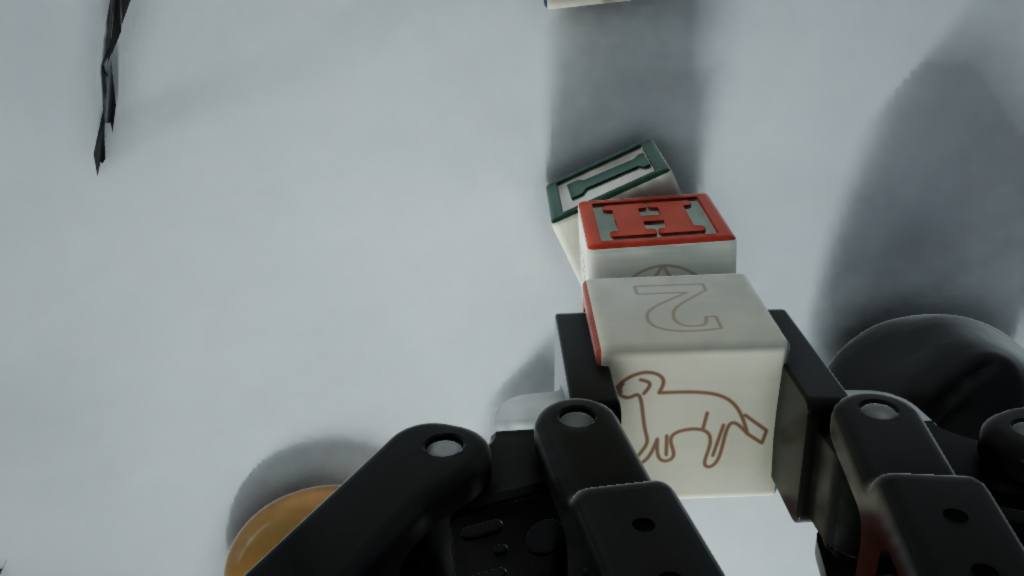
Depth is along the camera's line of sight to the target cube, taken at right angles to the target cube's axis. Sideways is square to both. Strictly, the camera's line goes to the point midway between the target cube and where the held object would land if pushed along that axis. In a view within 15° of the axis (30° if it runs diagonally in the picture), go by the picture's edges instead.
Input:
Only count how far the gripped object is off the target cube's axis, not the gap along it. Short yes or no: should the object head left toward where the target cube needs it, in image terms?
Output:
No

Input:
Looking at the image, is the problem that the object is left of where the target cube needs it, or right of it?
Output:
It's left of it.

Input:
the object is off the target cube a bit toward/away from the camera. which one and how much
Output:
away, 1.7 mm

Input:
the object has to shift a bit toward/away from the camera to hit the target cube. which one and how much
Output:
toward, 1.7 mm

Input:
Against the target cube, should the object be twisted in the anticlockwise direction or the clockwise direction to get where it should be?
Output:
anticlockwise

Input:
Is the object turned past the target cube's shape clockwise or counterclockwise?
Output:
clockwise
